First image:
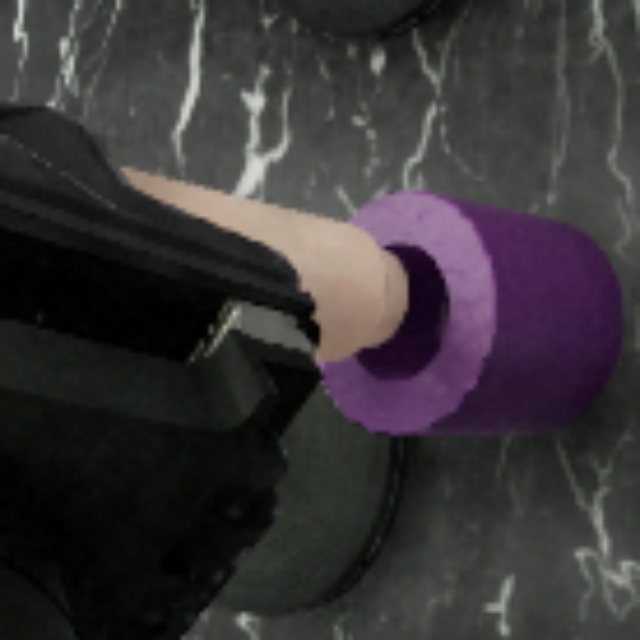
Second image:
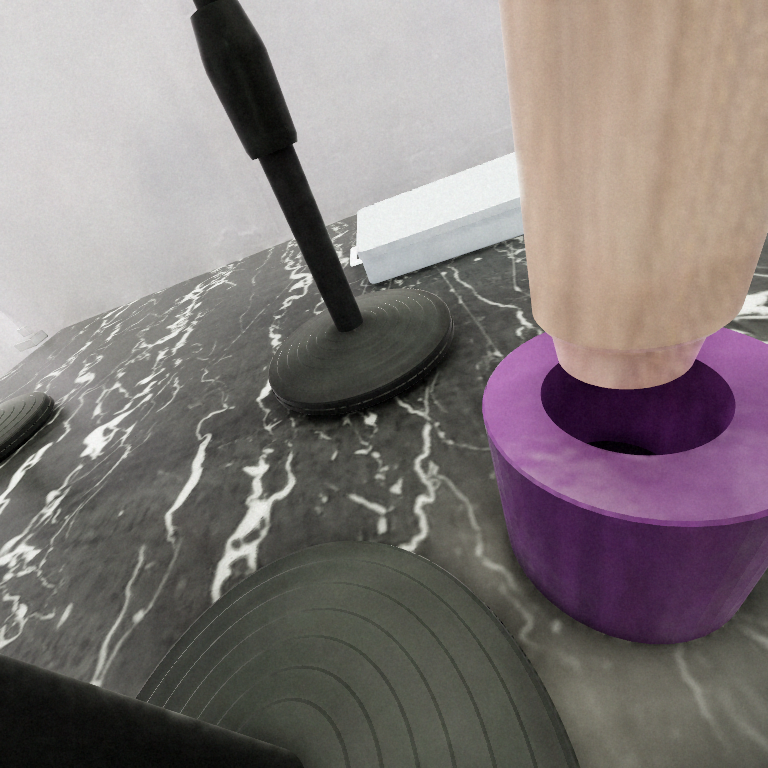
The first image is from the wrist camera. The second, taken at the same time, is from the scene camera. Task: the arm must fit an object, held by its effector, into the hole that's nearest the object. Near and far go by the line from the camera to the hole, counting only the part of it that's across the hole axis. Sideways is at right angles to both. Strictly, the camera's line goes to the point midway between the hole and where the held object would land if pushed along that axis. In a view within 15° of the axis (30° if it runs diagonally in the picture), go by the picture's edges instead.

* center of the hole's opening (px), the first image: x=395, y=312
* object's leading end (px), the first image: x=373, y=297
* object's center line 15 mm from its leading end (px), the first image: x=326, y=290
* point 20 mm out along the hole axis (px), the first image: x=333, y=305
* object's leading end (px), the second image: x=620, y=355
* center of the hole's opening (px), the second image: x=627, y=391
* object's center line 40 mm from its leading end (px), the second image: x=640, y=108
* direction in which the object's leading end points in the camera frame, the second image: [0.31, 0.76, 0.58]
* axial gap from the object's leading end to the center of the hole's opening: 7.5 mm
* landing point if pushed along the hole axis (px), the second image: x=617, y=384
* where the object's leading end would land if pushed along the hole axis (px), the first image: x=396, y=300
